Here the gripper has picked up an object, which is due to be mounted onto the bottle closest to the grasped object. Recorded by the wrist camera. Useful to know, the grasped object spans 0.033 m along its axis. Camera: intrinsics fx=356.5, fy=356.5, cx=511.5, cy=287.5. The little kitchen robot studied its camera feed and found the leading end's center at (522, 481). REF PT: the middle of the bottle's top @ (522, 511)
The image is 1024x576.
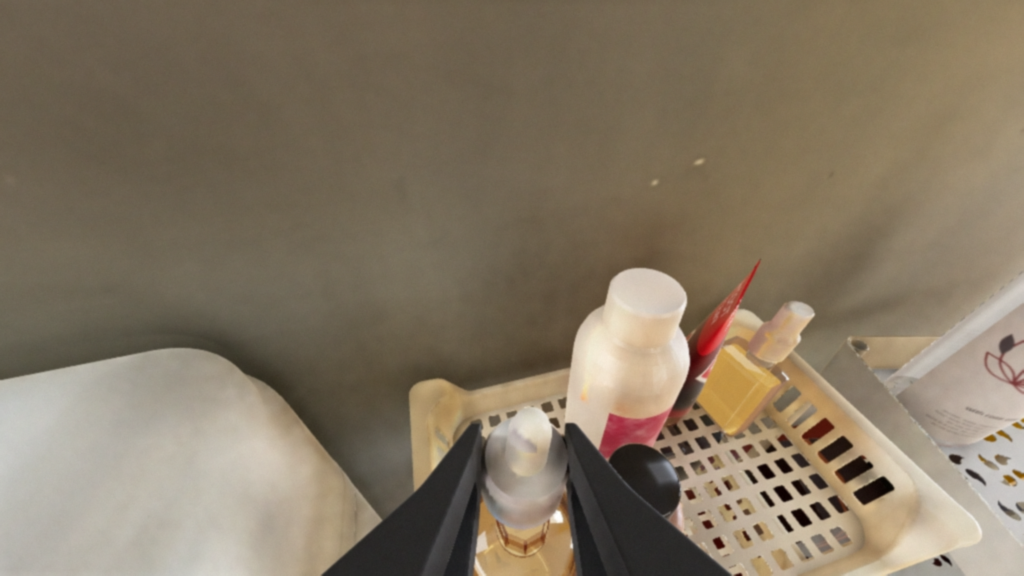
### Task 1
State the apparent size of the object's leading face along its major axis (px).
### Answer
89 px
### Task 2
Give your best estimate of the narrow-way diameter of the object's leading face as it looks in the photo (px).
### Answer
83 px
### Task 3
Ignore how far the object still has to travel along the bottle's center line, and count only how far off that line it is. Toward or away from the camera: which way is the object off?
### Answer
Toward the camera
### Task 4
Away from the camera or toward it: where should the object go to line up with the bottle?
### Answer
Away from it
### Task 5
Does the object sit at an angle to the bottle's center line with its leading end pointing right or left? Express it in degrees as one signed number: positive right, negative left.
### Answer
0
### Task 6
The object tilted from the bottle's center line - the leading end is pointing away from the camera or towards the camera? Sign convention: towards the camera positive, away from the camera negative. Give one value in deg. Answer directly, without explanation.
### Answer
-1
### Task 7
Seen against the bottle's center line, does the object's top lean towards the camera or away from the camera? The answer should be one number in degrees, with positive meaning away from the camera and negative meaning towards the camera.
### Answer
-1
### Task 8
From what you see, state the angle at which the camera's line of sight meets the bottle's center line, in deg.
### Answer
17 degrees
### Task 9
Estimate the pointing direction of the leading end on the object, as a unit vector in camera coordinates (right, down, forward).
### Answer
[0.02, 0.74, 0.67]
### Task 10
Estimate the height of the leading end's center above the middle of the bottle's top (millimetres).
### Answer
32 mm
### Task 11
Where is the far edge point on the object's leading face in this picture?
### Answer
(521, 440)
